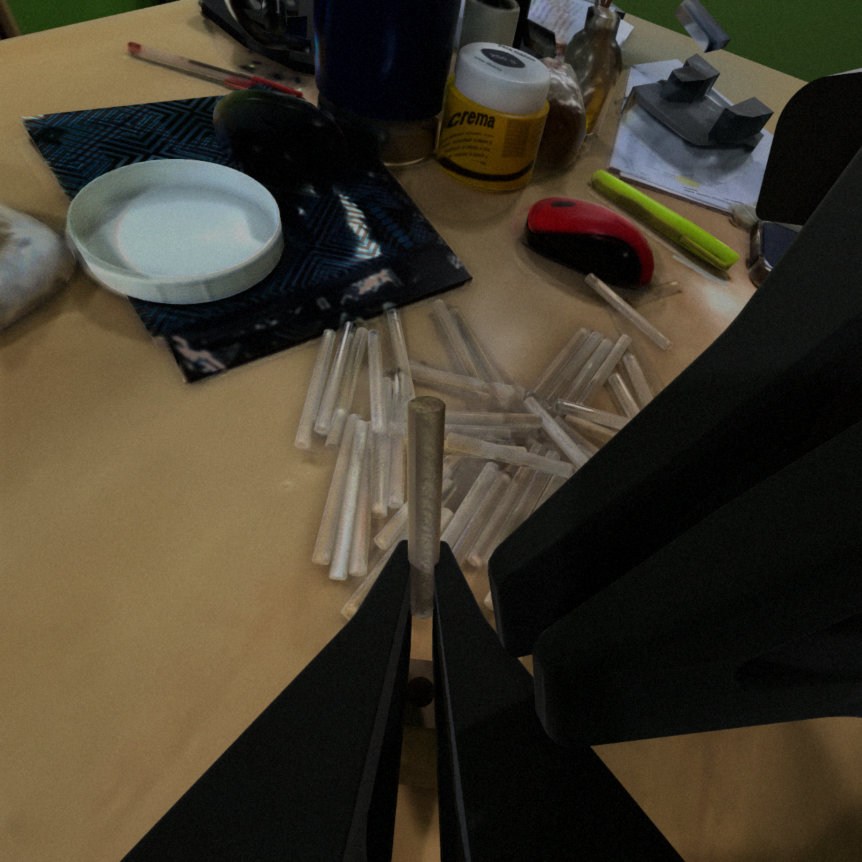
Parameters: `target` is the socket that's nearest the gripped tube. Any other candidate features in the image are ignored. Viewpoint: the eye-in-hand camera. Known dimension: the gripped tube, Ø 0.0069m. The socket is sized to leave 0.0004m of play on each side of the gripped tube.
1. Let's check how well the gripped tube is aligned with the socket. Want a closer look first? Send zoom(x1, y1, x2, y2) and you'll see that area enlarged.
zoom(320, 470, 560, 710)
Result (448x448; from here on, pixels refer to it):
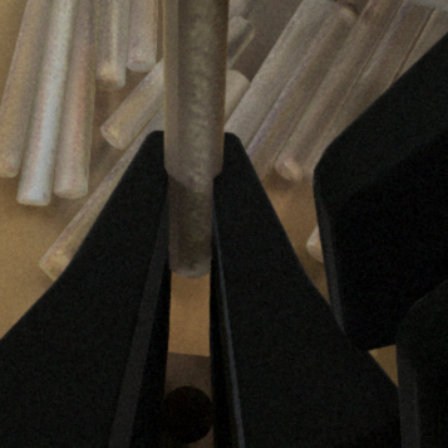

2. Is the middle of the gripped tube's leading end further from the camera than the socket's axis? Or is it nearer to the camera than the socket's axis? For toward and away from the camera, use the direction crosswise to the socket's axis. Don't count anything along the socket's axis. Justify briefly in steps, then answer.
Leading end at (192, 257), socket at (187, 413)
Gap along the axis ≈ 26.4 mm
Pushed straight in, it lands at (188, 370)
Its miss has a component of 43.4 px further from the camera
Scale that way ≈ 7.29 px/mm
Offset = 43.4 / 7.29 = 6.0 mm
Answer: Further

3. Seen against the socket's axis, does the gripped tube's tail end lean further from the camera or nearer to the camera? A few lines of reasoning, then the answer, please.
If it were straight, the gripped tube would be seen about 35° from end-on
It's seen about 38° from end-on
Its tail end leans 38 - 35 = 3° further from the camera, so its leading end points nearer to the camera
Answer: Further

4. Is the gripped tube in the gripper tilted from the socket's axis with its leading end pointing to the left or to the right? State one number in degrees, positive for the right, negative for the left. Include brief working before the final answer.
Leading end at (192, 257)
30 mm back along its center line: (195, 70)
If it were straight, that would be at (198, 82)
The difference has a component of 3.6 px to the left
At about 9.32 px/mm, that's 3.6 / 9.32 = 0.4 mm
Its tail end leans asin(0.4 / 30) = 1° that way, so its leading end points to the right
Answer: 1
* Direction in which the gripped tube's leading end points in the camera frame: [-0.02, 0.87, 0.49]
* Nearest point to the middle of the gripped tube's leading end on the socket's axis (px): (191, 301)
